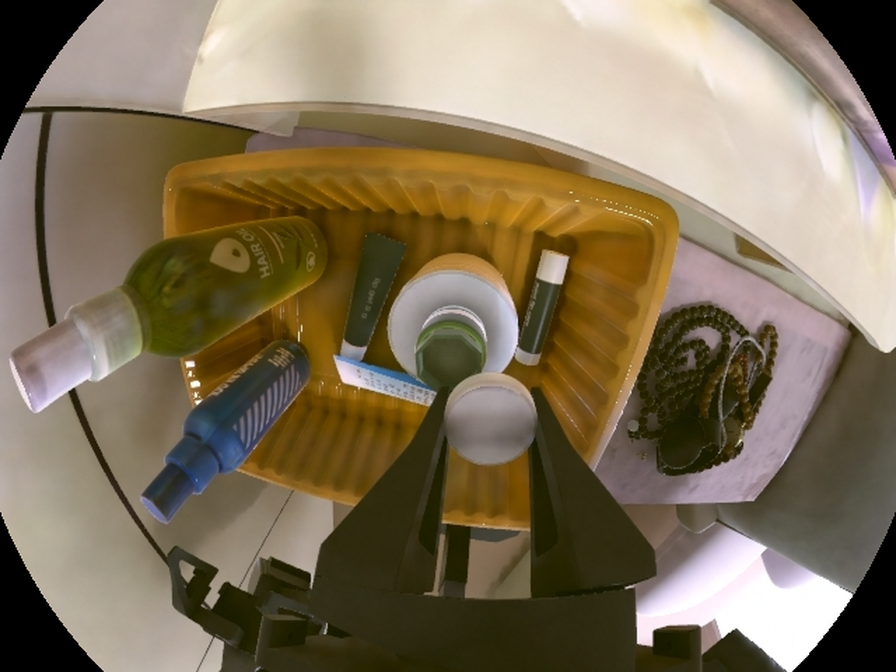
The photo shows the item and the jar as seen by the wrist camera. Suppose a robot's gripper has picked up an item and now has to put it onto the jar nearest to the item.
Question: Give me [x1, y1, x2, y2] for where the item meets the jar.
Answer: [400, 240, 650, 490]
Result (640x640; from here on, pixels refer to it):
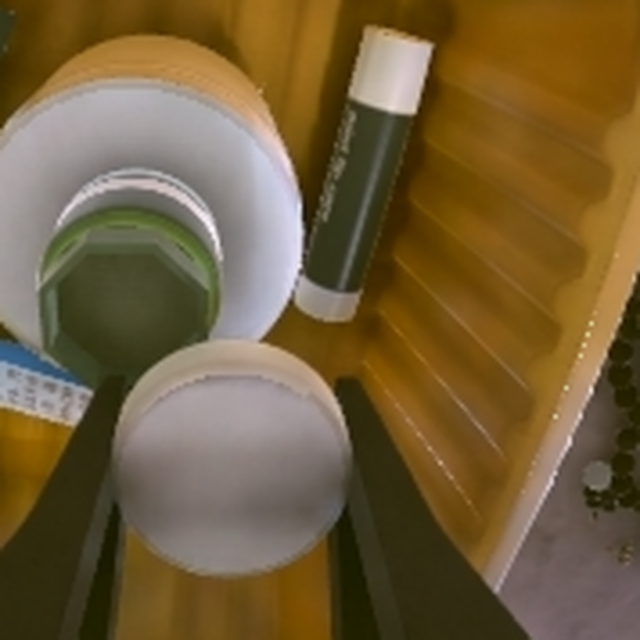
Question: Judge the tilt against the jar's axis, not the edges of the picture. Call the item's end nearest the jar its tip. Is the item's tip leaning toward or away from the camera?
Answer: It's leaning away from the camera.
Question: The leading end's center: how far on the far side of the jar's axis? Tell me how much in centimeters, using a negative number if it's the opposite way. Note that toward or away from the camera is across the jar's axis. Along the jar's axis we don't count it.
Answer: 1.09
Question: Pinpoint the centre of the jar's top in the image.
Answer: [123, 323]
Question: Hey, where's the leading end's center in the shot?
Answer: [230, 447]
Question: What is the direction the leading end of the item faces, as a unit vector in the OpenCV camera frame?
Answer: [0.10, -0.19, 0.98]
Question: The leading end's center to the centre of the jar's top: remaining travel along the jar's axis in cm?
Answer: 1.42 cm
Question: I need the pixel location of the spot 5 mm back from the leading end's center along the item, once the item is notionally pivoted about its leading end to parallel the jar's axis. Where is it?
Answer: [231, 469]
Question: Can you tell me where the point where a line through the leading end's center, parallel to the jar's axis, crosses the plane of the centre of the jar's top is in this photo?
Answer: [229, 394]
